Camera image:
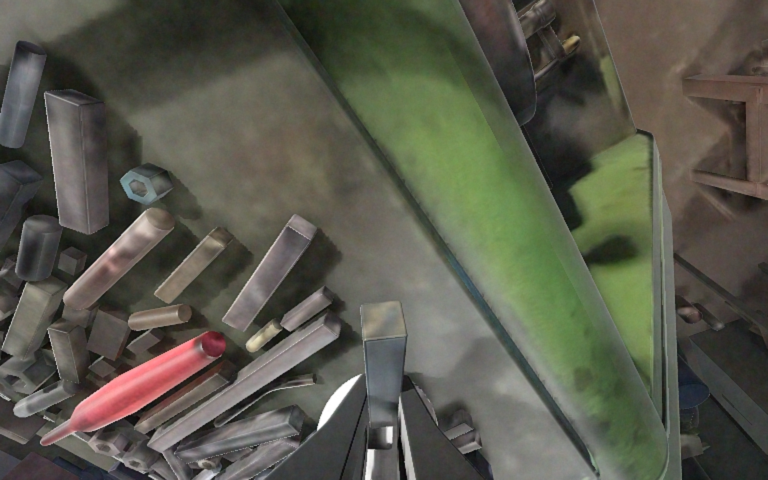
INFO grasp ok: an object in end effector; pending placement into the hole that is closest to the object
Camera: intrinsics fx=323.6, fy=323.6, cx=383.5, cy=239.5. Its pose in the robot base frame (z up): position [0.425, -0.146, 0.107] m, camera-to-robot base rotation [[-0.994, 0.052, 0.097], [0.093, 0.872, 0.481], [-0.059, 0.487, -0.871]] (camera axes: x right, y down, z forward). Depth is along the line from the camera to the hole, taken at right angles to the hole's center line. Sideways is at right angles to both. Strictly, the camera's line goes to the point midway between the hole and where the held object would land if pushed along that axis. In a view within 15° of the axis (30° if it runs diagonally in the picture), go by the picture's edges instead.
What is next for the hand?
Tilt the object's rear end 6 degrees left, pivoting on its leading end. Roll it 9 degrees clockwise, as seen from its rear end. Move the object 0.42 cm left and 0.33 cm to the near side. Then push it straight in.
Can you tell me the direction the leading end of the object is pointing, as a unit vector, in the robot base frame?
[0.11, 0.96, -0.25]
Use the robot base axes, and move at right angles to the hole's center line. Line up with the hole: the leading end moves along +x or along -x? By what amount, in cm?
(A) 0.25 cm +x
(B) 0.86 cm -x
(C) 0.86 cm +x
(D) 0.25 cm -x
A
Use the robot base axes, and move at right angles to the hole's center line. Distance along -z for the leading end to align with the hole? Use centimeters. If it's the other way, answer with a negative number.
-0.45
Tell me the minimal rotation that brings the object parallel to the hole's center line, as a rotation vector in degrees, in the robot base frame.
[-1, 2, 6]
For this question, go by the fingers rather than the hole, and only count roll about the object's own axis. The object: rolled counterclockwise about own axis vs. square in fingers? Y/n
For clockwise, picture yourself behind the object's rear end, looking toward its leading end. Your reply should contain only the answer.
yes
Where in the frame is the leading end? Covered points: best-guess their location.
[382, 412]
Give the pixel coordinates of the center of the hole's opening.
[376, 430]
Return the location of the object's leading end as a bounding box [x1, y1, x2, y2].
[367, 395, 398, 429]
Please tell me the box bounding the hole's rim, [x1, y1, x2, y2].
[359, 413, 392, 449]
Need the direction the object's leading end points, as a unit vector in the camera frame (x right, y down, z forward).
[0.00, 0.72, 0.69]
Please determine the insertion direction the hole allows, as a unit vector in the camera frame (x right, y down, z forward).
[0.11, 0.71, 0.69]
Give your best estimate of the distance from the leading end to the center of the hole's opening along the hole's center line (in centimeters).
0.44
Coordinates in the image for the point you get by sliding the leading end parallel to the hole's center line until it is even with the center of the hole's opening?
[384, 416]
